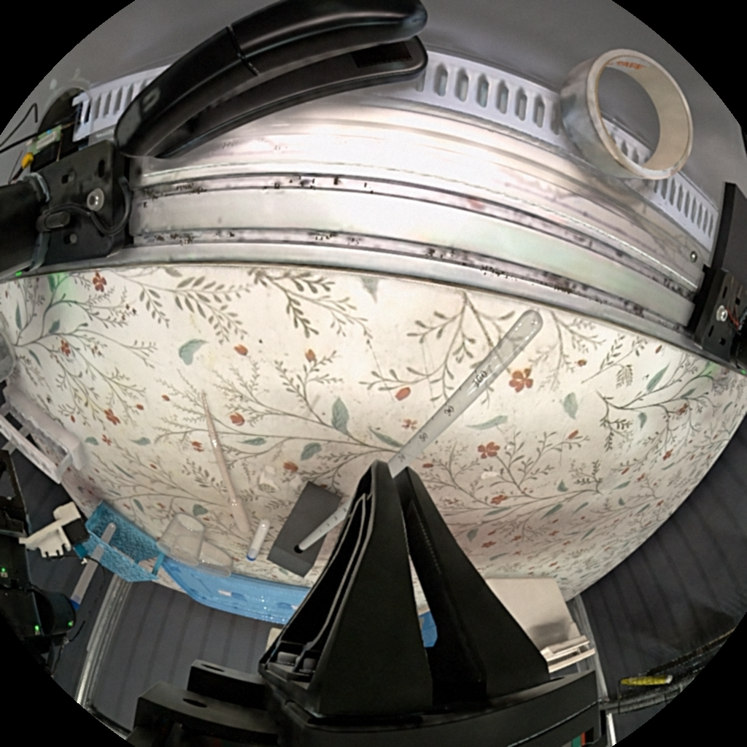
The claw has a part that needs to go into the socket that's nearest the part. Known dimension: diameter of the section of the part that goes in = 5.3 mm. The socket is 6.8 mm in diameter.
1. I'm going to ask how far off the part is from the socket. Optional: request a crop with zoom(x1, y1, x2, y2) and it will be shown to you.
zoom(230, 490, 330, 590)
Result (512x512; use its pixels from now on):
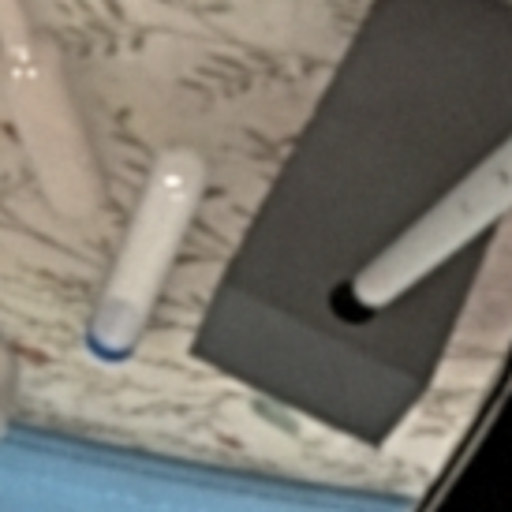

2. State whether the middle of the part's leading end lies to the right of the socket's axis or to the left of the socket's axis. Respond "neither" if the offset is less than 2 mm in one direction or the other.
neither

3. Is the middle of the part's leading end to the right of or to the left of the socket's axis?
right

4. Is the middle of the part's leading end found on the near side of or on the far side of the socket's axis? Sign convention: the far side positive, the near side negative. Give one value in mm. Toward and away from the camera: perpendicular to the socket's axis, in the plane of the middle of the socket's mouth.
3

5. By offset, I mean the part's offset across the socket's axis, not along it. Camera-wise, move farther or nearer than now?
Nearer

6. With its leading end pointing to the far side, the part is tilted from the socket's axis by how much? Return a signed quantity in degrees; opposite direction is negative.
11

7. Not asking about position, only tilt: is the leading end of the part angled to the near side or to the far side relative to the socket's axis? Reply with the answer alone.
far side
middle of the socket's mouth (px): (353, 302)
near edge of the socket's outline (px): (341, 321)
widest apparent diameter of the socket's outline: 52 px
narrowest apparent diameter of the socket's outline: 43 px
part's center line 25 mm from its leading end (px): (416, 252)
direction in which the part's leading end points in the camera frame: [-0.42, 0.66, 0.63]
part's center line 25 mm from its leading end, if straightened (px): (418, 213)
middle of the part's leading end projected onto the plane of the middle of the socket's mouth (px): (370, 290)
